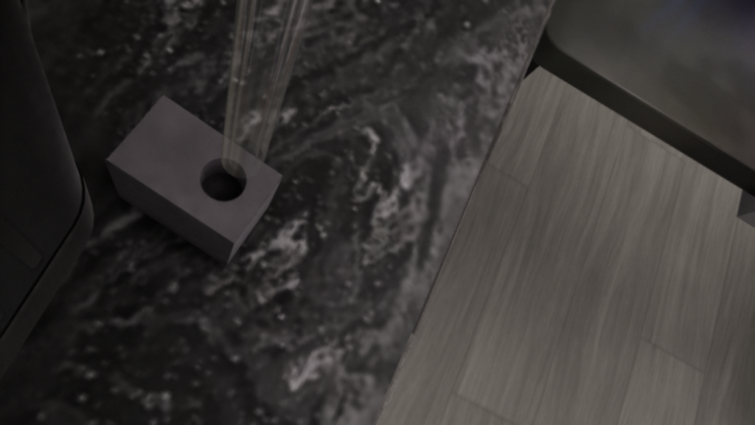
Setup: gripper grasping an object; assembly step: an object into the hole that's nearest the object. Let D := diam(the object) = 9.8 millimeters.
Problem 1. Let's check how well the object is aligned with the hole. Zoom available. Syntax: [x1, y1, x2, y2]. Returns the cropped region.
[160, 110, 300, 250]
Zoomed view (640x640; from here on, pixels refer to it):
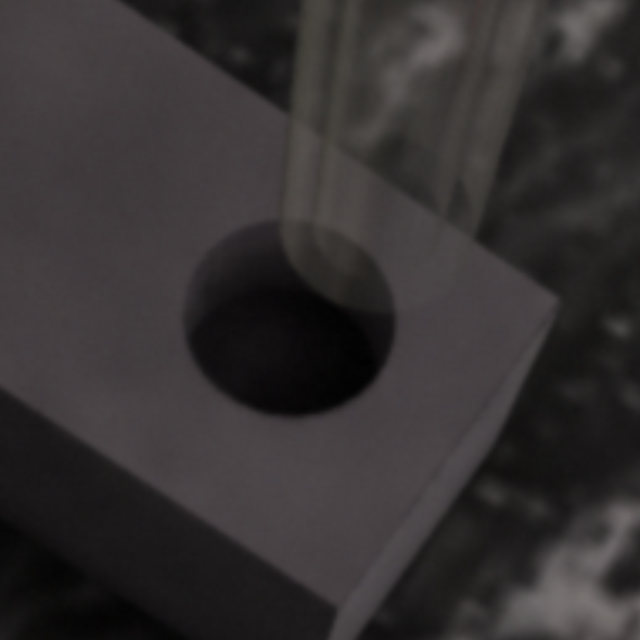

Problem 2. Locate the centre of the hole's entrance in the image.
(290, 317)

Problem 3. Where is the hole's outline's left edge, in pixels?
(184, 294)

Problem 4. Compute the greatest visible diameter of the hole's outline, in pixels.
214 px

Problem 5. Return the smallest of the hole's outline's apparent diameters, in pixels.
195 px

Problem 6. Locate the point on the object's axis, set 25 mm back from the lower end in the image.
(418, 23)

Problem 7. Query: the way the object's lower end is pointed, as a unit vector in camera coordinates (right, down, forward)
[-0.29, 0.26, 0.92]

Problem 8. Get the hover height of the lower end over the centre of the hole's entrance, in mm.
10.4 mm

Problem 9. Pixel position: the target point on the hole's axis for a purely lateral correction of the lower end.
(301, 255)

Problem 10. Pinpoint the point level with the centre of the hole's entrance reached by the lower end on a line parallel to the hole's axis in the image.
(361, 285)

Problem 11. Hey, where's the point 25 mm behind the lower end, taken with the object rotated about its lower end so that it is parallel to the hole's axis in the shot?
(426, 26)

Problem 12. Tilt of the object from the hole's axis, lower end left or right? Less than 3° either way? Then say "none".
none

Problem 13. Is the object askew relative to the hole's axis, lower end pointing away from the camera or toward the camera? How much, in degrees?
0°

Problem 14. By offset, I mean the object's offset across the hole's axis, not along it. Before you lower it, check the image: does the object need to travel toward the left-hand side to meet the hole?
Yes

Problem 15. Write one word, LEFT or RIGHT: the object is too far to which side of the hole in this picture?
RIGHT

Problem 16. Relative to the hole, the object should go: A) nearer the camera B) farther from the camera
A

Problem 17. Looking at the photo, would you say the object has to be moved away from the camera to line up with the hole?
No
